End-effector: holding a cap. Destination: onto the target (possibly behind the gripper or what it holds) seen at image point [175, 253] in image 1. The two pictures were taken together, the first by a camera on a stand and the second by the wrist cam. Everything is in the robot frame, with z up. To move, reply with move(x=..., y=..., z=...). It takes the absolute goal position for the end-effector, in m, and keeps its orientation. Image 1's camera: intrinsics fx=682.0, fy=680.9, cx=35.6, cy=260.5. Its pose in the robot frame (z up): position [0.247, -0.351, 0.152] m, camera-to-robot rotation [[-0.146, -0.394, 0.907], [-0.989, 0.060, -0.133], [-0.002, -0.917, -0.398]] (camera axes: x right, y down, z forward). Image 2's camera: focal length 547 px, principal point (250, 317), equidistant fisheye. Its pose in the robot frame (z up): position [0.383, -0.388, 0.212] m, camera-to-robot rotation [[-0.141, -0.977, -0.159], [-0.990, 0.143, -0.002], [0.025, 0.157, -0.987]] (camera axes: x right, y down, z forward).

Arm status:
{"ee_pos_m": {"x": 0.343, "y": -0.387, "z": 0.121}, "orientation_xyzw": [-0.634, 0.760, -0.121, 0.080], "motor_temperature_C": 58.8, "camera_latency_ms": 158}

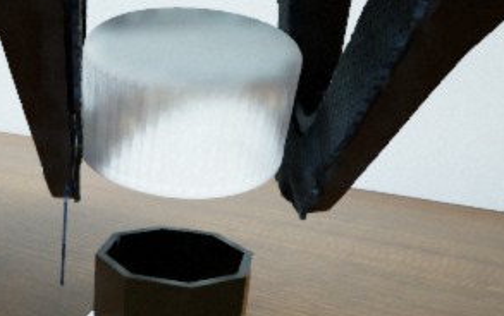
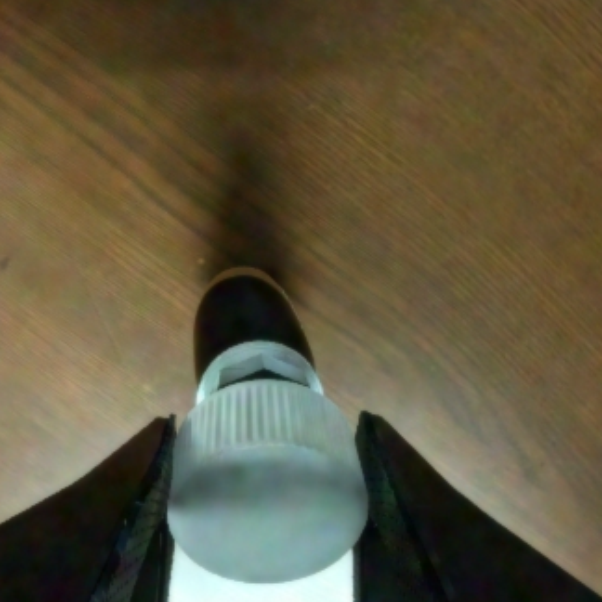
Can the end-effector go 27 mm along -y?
move(x=0.343, y=-0.414, z=0.121)

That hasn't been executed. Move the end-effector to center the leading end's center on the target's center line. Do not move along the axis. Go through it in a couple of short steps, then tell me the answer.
Now at {"x": 0.343, "y": -0.387, "z": 0.121}
Move by {"x": -0.002, "y": -0.001, "z": 0.000}
x: 0.343 - 0.002 = 0.341
y: -0.387 - 0.001 = -0.388
z: 0.121 + 0.000 = 0.121
Answer: move(x=0.341, y=-0.388, z=0.121)
